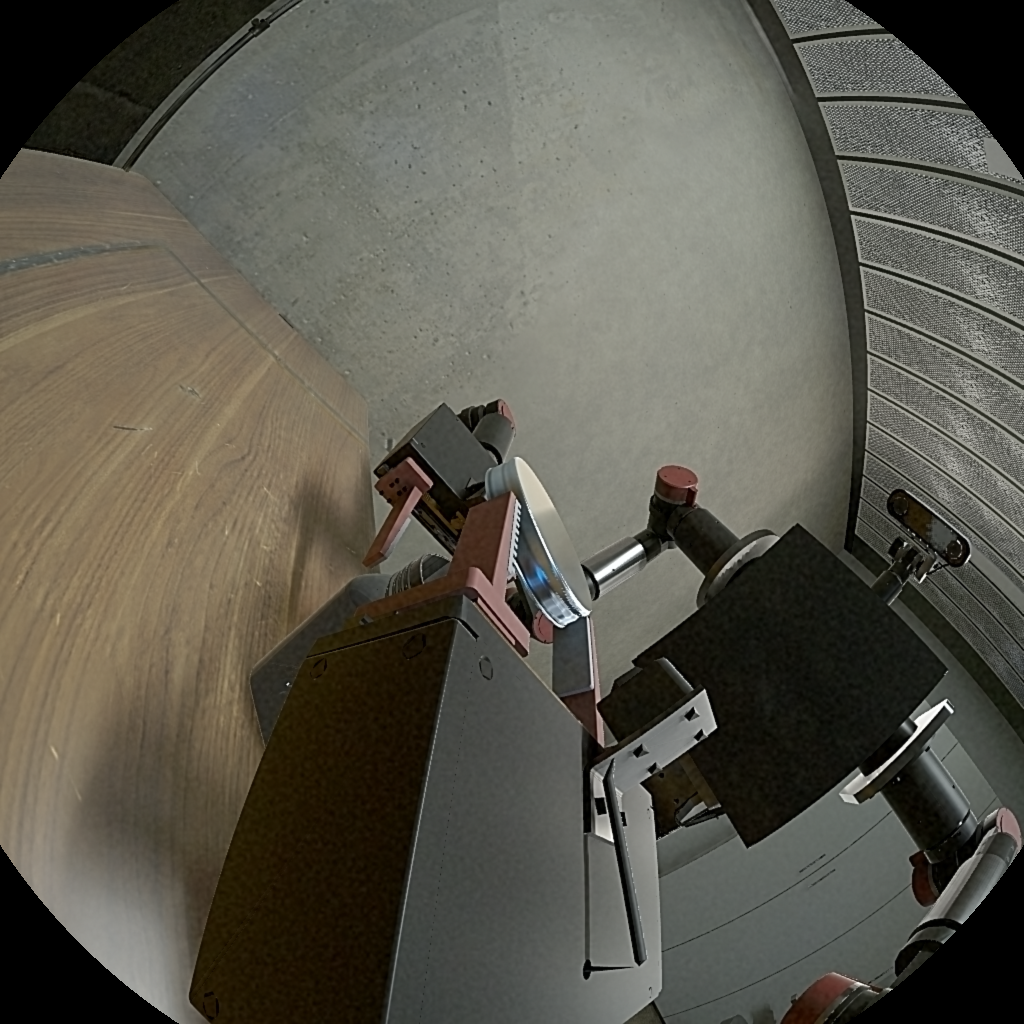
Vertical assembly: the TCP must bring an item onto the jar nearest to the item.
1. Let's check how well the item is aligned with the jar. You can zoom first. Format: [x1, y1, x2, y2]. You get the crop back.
[350, 420, 660, 730]
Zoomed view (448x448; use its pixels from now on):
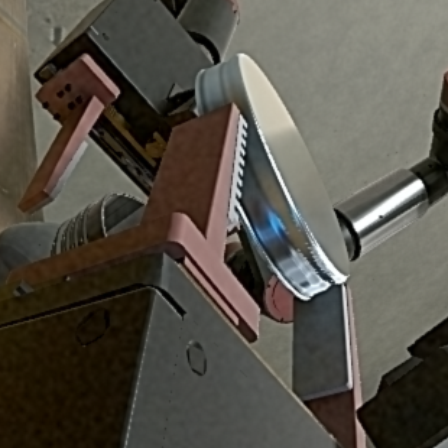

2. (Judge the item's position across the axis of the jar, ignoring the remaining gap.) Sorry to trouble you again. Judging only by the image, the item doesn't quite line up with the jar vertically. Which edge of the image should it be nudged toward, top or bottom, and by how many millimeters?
Bottom, 11.0 mm

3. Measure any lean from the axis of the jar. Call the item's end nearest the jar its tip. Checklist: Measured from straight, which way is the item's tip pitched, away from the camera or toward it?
The tip is pitched 4° away from the camera.

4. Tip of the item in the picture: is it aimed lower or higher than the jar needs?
higher

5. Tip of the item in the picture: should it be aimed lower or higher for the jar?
lower

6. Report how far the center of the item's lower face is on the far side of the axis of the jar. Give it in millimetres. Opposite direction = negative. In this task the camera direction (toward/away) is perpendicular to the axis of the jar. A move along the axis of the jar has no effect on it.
10.4
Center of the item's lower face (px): [256, 185]
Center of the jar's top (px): [182, 283]
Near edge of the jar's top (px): [146, 314]
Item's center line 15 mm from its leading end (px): [297, 166]
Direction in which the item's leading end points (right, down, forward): [-0.88, 0.43, 0.21]
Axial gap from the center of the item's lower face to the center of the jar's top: 37.9 mm
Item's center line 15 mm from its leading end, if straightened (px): [292, 157]
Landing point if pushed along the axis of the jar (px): [170, 251]
